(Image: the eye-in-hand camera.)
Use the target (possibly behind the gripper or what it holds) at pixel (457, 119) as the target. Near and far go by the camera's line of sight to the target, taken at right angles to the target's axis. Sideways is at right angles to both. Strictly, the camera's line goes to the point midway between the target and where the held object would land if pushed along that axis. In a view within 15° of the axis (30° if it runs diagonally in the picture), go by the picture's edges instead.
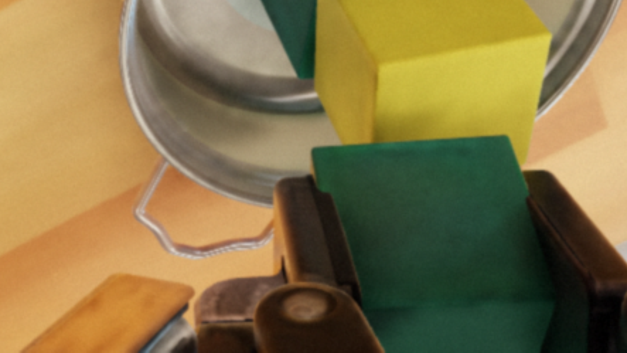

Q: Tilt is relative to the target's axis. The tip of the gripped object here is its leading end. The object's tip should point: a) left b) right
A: a

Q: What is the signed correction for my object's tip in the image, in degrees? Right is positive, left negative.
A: -11°

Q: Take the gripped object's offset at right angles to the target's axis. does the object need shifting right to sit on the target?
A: yes

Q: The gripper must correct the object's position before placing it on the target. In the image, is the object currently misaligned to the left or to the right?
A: To the left

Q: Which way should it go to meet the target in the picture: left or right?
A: Right

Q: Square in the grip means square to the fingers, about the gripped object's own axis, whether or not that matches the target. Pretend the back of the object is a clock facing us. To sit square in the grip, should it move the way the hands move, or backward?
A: It should move the way the hands move, 2°.

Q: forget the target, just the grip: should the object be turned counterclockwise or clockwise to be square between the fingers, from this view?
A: clockwise

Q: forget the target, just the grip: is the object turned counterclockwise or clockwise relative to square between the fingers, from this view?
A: counterclockwise
